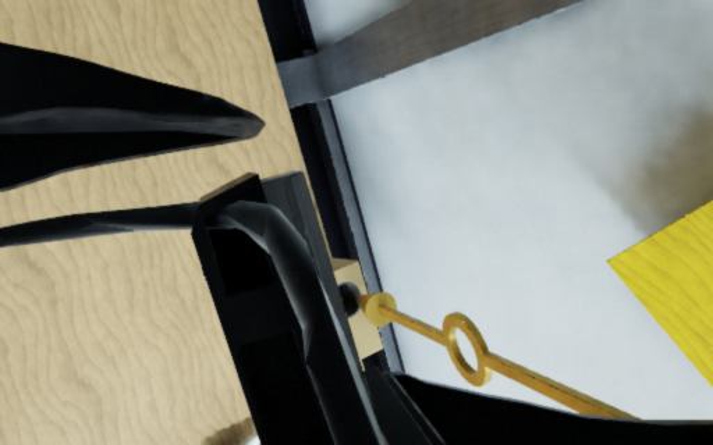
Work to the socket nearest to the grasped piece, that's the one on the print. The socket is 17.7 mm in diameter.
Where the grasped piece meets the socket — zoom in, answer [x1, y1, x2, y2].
[280, 220, 420, 360]
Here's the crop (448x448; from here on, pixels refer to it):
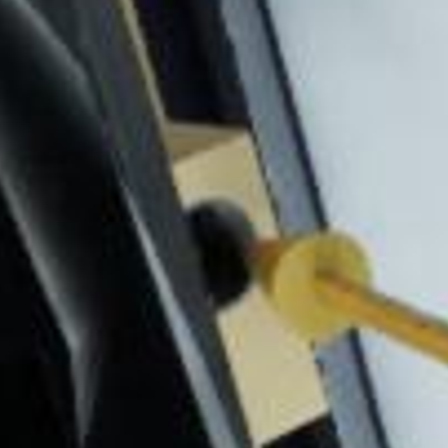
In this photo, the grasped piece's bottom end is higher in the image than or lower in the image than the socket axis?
higher
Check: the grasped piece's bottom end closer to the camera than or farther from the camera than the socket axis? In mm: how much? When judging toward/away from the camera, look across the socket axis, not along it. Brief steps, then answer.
Leading end at x=243, y=248, socket at x=210, y=257
Gap along the axis ≈ 2.4 mm
Pushed straight in, it lands at x=236, y=246
Its miss has a component of 23.0 px farther from the camera
Scale that way ≈ 5.16 px/mm
Offset = 23.0 / 5.16 = 4.5 mm
Answer: 4.5 mm farther
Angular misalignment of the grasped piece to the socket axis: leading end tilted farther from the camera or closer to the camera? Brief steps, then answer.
If it were straight, the grasped piece would be seen about 30° from end-on
It's seen about 23° from end-on
Its back end leans 30 - 23 = 7° closer to the camera, so its leading end points farther from the camera
Answer: farther
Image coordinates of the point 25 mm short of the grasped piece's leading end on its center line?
x=300, y=274
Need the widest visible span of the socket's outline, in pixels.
106
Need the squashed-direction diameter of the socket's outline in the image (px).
92
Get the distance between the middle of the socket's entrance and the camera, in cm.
33.2 cm
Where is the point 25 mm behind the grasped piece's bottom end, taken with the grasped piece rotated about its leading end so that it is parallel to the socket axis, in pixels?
x=321, y=264
